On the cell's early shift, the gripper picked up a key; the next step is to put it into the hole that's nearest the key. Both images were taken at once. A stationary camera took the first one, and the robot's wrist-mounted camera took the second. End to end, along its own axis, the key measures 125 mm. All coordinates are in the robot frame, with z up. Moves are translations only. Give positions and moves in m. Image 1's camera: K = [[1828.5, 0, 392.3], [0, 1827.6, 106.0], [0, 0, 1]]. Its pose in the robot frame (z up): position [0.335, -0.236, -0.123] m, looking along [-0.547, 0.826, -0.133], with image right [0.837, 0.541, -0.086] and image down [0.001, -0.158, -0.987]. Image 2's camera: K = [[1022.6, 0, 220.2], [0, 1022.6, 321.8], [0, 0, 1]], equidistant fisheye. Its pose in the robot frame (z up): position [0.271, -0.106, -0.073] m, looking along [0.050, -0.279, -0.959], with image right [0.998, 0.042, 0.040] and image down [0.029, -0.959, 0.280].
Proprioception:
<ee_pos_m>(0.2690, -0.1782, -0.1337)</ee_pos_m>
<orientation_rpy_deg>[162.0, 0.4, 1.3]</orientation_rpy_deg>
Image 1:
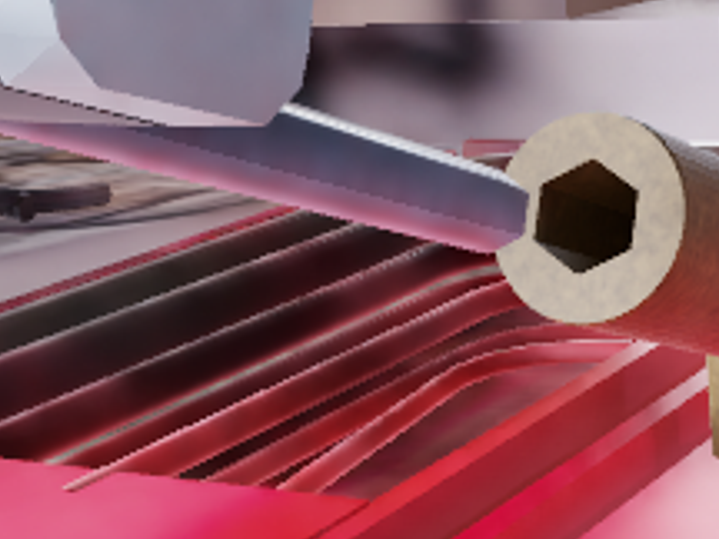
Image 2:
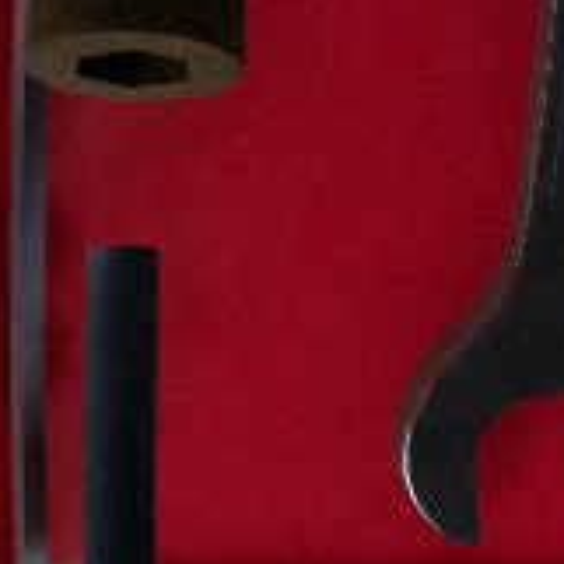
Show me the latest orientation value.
[162.0, 0.4, 1.3]

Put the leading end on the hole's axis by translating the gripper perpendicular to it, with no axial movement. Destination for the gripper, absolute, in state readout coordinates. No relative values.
(0.2693, -0.1776, -0.1321)

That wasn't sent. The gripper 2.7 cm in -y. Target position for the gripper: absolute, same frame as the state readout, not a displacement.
(0.2690, -0.2052, -0.1337)
